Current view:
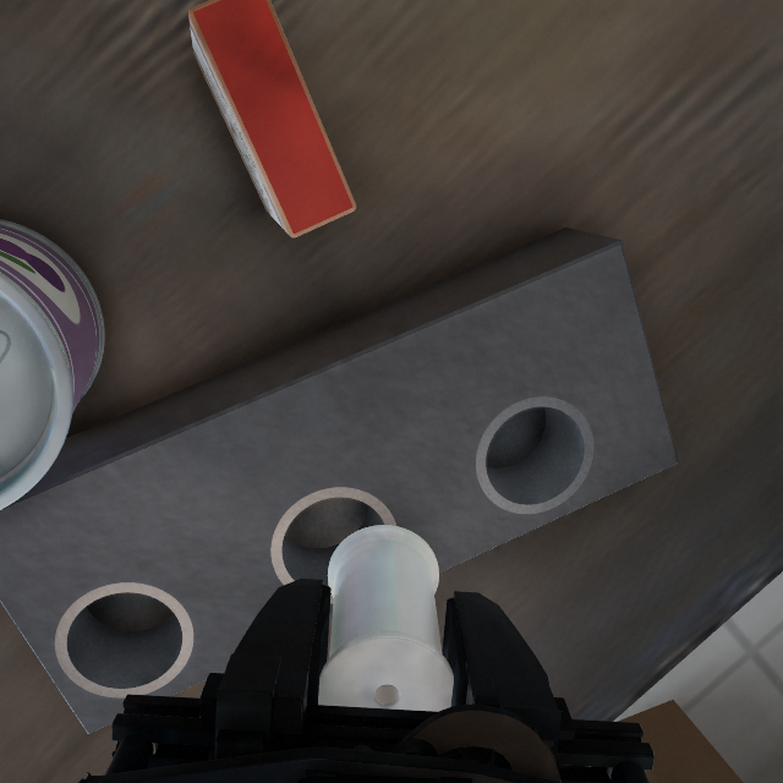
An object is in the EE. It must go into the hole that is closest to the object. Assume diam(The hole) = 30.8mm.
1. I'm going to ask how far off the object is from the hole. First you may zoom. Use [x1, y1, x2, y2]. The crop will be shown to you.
[140, 350, 530, 740]
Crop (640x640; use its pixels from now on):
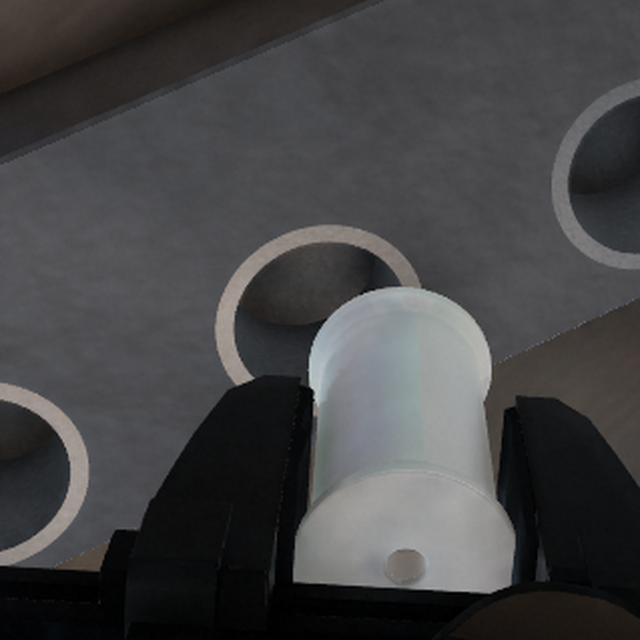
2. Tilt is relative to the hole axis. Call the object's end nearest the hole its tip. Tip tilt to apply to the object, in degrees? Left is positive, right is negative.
+11.1°
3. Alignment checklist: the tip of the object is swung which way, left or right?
right
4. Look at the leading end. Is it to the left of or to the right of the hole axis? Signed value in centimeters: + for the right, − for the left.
0.97
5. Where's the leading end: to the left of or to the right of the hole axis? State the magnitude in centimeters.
0.97 cm right
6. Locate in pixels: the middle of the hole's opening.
(322, 322)
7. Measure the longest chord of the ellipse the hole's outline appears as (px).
178
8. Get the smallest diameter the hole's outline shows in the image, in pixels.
155
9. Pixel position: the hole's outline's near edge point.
(293, 248)
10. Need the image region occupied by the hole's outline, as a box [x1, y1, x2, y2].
[233, 242, 408, 400]
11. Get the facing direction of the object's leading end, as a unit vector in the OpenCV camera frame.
[-0.03, -0.32, 0.95]
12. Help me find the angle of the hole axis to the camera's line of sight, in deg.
29.2
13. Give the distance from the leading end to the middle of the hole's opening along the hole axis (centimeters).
1.87
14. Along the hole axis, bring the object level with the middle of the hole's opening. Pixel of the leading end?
(378, 314)
